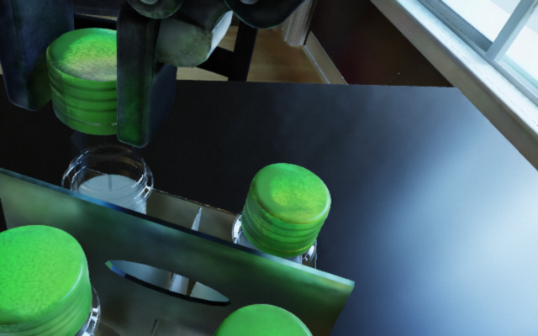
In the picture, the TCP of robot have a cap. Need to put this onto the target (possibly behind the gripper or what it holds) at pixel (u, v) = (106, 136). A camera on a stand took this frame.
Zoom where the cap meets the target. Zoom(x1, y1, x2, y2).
zoom(20, 0, 210, 190)
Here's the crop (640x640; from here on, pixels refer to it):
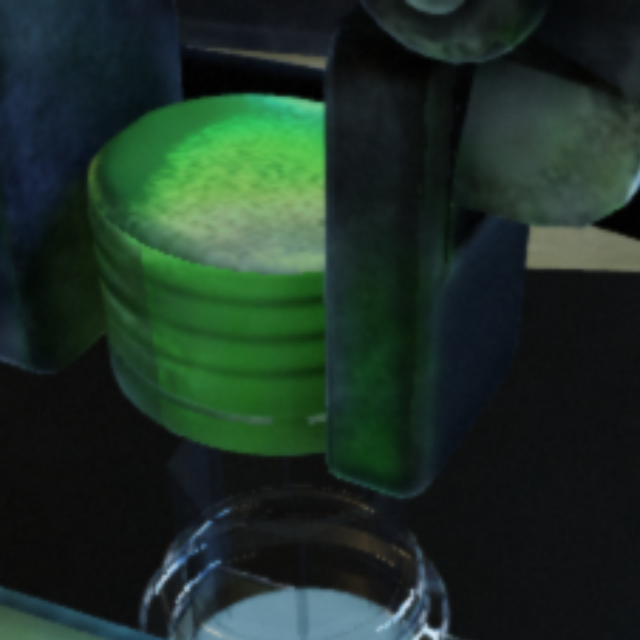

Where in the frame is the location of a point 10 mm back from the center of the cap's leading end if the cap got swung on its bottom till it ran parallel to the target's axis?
(277, 256)

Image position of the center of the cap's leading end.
(283, 357)

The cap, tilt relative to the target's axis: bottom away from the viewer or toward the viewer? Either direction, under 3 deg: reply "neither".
neither

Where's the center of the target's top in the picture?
(291, 459)

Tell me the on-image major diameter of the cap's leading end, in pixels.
329

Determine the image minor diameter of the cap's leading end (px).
189

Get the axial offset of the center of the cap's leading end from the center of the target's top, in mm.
13.3

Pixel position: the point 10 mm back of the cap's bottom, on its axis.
(276, 256)

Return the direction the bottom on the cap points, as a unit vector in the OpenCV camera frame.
[-0.21, 0.70, 0.68]

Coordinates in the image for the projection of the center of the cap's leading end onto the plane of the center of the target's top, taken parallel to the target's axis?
(289, 474)

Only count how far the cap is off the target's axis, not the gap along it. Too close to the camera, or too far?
Too close.

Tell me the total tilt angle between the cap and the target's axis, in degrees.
0.7
